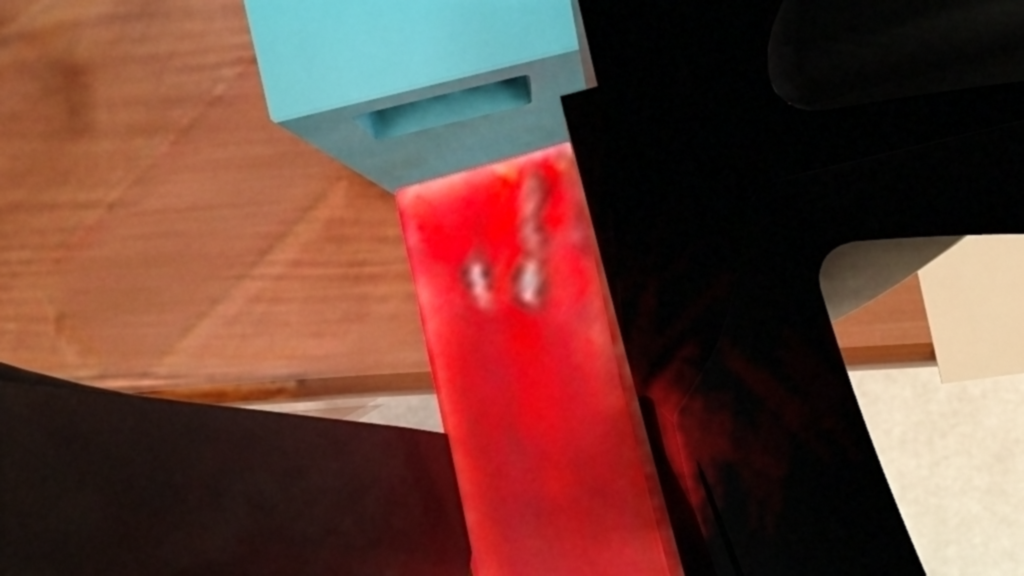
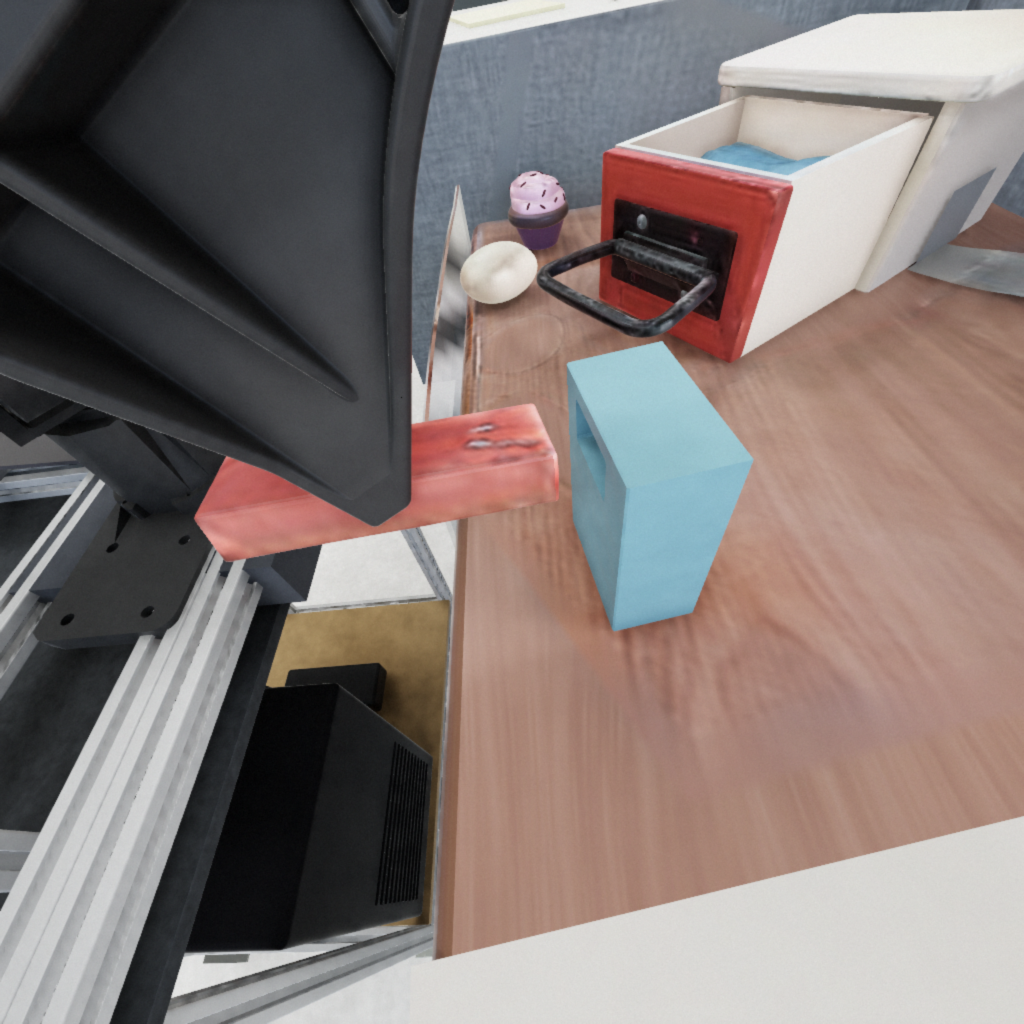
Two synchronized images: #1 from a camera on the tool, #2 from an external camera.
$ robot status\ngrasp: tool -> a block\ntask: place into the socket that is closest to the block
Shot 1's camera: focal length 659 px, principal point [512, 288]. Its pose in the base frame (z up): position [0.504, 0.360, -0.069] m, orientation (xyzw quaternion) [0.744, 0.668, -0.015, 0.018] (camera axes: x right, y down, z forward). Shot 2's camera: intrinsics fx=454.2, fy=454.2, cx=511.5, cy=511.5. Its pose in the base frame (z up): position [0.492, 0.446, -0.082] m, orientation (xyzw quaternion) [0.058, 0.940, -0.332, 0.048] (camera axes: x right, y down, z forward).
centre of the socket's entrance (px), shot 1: [447, 109]
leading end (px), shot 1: [492, 172]
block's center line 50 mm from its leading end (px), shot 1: [564, 499]
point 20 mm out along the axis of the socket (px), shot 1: [473, 226]
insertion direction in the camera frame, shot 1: [-0.22, -0.98, 0.00]
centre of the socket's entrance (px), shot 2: [589, 449]
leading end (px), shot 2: [547, 449]
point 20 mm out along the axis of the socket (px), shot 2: [524, 464]
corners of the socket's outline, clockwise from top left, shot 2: [575, 397], [606, 462], [604, 503], [576, 439]
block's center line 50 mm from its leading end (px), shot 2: [364, 482]
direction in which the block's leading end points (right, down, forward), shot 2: [0.98, -0.18, 0.07]
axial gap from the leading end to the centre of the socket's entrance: 13.7 mm
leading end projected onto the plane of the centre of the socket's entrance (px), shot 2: [595, 438]
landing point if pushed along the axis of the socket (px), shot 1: [473, 85]
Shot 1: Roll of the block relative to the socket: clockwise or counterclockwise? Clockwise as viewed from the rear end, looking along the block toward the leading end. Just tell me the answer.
counterclockwise
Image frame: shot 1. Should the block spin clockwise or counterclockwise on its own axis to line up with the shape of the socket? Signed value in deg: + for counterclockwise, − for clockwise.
-9
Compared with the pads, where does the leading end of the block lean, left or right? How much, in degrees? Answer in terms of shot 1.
0°
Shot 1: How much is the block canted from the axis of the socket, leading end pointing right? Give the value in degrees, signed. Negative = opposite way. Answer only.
0
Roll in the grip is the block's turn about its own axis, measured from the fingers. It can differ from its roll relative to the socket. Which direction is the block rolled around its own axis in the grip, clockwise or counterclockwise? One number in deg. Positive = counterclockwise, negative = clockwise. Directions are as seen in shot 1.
2
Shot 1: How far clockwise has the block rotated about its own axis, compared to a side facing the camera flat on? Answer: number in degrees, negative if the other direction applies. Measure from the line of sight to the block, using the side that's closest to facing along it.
-11
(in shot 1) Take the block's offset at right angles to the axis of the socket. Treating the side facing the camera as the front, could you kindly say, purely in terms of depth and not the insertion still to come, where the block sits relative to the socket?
In front of it
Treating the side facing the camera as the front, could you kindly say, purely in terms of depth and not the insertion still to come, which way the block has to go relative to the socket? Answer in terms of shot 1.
Toward the back
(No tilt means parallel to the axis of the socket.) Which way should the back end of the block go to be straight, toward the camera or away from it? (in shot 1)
Away from the camera, by 4°.
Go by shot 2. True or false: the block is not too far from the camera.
True
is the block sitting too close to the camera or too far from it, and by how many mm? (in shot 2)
too close to the camera, 10.2 mm
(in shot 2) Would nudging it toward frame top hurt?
Yes
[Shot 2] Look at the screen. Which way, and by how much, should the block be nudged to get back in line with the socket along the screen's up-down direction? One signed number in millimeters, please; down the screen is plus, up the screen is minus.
+2.6 mm
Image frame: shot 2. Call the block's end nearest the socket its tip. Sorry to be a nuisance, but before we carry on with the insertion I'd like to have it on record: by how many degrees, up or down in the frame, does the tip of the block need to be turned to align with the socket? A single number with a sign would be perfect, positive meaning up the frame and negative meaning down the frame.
+3°
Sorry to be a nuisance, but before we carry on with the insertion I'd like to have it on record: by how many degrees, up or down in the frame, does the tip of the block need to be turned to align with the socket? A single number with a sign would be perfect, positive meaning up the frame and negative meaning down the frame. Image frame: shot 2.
+3°
